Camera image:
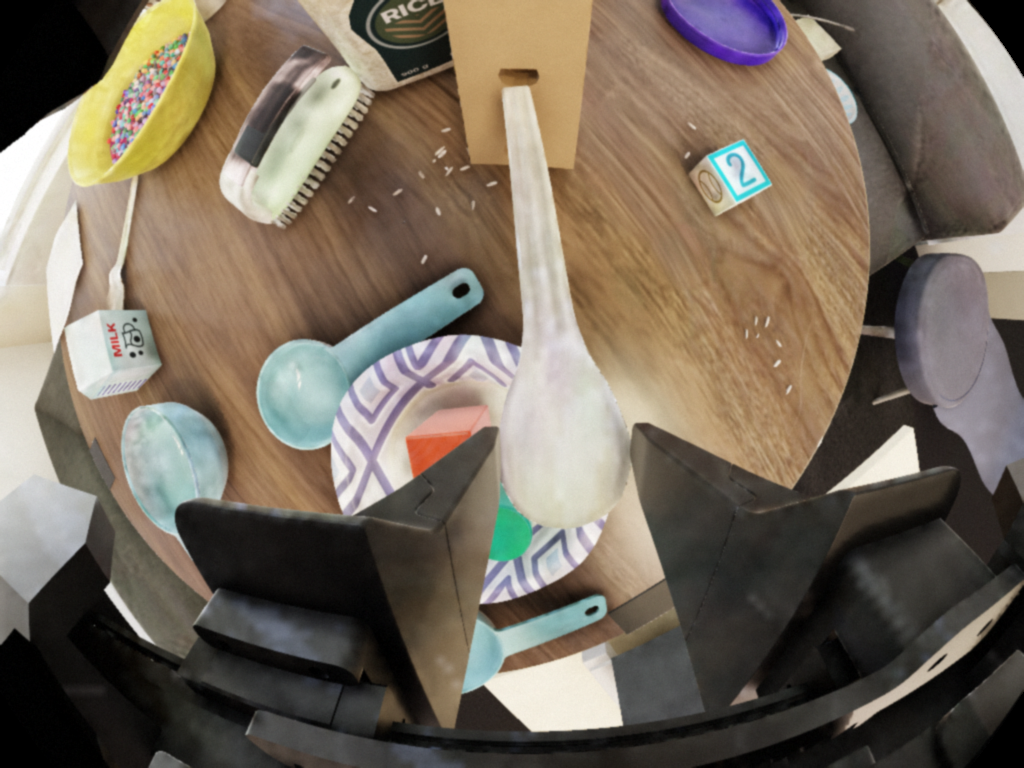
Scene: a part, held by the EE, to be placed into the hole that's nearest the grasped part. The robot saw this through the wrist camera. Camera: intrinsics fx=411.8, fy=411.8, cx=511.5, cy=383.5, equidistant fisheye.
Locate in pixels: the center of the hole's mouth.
[518, 78]

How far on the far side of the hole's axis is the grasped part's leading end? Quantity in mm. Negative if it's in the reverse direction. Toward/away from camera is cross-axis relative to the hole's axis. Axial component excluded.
0.2

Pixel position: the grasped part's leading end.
[515, 89]

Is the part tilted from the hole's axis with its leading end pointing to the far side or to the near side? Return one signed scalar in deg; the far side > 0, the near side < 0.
-9

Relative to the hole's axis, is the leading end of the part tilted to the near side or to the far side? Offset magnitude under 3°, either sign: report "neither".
Near side

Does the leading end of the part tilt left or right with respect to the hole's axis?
Left

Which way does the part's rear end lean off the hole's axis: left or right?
Right

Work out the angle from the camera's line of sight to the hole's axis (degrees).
33°

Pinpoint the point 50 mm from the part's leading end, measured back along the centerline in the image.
[533, 201]

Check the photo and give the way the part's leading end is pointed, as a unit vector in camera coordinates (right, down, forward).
[-0.11, -0.99, 0.08]

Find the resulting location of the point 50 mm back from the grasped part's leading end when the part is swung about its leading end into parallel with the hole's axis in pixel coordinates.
[499, 184]

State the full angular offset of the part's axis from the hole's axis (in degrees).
16°
